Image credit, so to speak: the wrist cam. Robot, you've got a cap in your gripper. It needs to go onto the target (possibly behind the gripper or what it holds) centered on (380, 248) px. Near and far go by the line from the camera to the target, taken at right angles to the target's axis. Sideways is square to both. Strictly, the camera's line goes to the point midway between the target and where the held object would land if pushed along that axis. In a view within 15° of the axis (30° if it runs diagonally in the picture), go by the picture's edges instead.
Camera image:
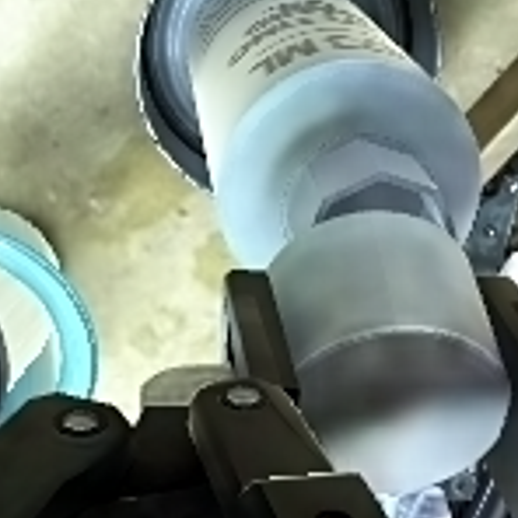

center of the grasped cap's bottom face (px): [363, 296]
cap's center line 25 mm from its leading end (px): [390, 416]
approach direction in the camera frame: [-0.02, -0.40, 0.92]
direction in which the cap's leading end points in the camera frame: [0.00, -0.64, 0.77]
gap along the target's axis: 21 mm
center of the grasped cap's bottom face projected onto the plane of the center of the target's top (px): [340, 244]
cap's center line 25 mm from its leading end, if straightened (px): [399, 373]

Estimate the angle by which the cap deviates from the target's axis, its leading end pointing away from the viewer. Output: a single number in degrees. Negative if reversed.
-14.3

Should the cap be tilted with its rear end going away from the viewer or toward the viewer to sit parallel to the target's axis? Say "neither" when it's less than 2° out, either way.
toward

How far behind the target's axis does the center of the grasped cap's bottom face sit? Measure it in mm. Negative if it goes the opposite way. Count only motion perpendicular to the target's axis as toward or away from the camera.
-4

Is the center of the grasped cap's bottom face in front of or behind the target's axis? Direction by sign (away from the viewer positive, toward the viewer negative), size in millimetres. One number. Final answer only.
-4

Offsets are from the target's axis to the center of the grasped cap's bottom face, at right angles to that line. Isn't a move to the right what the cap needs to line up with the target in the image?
Yes

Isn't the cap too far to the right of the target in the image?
No

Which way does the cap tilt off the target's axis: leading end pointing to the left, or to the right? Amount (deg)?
right, 8.5°
